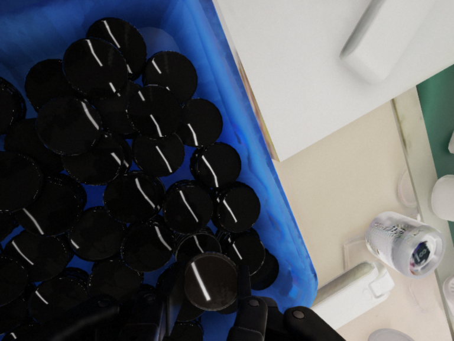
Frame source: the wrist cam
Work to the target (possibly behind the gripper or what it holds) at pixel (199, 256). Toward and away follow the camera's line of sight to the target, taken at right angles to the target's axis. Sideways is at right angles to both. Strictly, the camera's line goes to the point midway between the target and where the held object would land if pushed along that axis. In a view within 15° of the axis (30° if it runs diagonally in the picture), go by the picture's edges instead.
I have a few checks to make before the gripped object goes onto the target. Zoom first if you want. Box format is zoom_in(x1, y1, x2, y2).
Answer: zoom_in(140, 200, 270, 330)
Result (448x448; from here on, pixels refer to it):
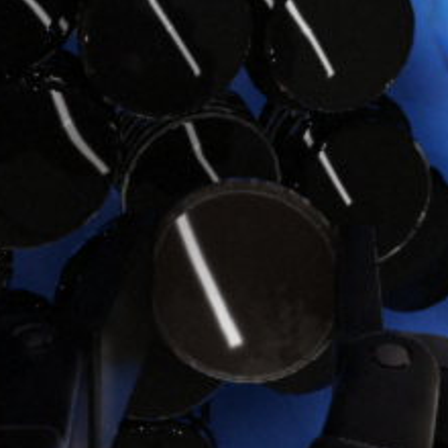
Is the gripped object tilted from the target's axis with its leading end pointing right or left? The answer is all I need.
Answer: Right
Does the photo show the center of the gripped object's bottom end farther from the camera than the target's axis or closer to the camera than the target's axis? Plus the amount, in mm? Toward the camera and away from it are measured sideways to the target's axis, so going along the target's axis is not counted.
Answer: Closer, 1.6 mm
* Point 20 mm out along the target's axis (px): (226, 240)
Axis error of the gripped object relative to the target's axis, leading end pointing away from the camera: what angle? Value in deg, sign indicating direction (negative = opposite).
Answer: +14
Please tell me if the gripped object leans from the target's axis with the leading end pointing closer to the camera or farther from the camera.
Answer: Farther
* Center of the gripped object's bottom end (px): (246, 275)
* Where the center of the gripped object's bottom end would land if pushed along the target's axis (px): (204, 186)
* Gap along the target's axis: 35.2 mm
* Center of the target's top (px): (204, 194)
